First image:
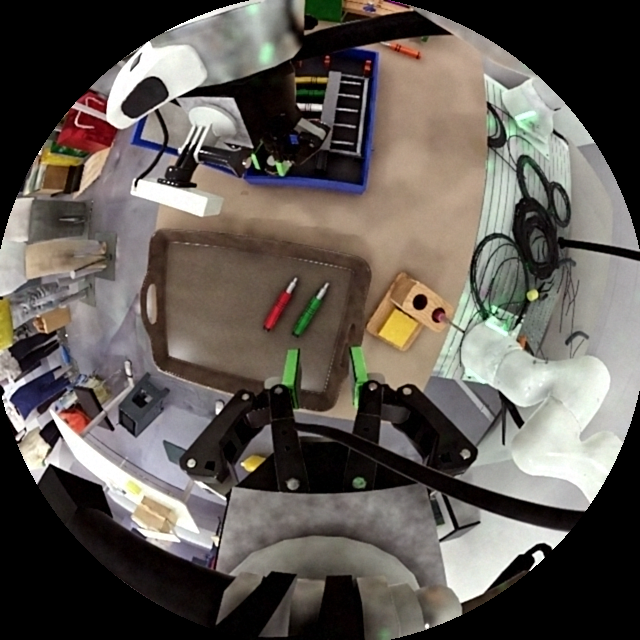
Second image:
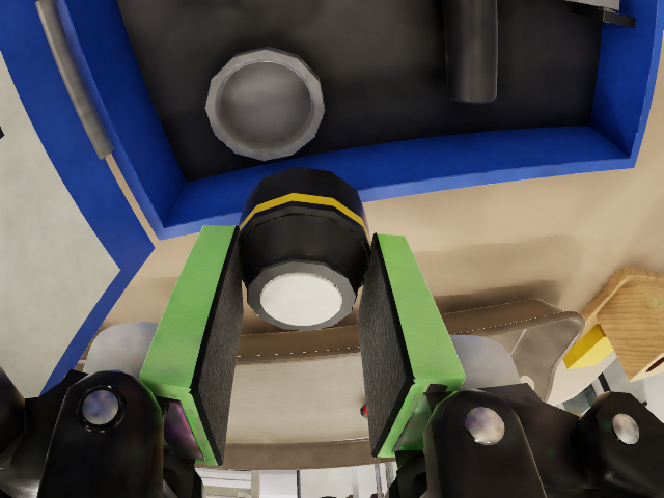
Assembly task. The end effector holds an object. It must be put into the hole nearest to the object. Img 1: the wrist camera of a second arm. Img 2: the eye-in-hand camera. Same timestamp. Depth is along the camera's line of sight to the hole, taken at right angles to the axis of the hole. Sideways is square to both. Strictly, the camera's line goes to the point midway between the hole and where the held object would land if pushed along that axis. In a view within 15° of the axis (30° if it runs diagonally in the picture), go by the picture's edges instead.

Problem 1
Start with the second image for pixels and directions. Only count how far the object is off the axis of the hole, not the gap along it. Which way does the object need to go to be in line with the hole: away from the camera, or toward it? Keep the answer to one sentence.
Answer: It needs to go toward the camera.
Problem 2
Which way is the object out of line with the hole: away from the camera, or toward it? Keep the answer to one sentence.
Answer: It is out of line away from the camera.
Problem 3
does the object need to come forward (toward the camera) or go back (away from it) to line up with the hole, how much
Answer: forward, 10.2 mm
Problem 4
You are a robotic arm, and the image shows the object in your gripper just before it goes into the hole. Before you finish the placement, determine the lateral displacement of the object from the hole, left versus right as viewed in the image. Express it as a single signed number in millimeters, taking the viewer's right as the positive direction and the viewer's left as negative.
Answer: +15.3 mm
